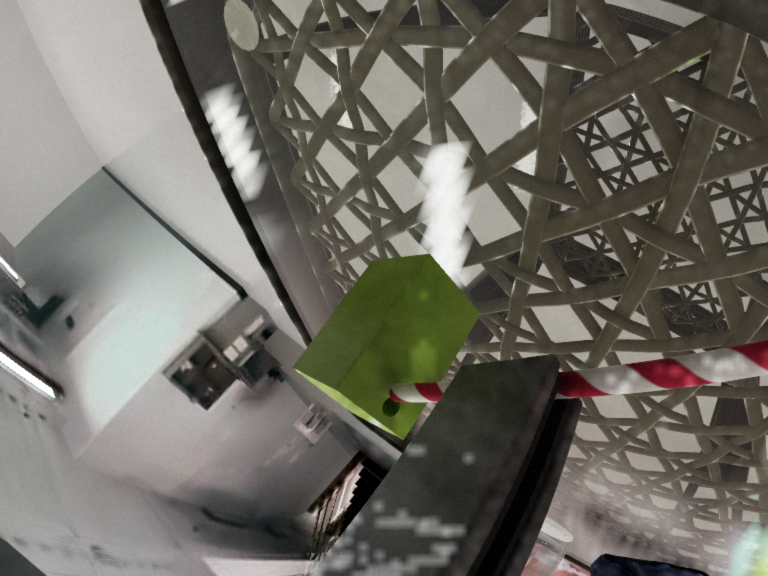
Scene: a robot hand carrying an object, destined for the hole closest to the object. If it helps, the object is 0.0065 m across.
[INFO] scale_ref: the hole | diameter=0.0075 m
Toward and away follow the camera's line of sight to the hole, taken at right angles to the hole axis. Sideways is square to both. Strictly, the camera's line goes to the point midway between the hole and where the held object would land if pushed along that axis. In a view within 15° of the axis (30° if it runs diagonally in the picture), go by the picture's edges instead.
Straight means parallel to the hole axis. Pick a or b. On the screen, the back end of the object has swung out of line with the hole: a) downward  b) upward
b
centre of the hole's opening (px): (391, 407)
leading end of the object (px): (396, 392)
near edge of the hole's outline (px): (383, 404)
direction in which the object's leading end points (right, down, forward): [-0.59, 0.21, 0.78]
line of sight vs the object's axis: 38 deg
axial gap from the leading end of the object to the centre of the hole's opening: 2 mm
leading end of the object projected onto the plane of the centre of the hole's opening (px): (393, 391)
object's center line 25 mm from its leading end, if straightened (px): (443, 409)
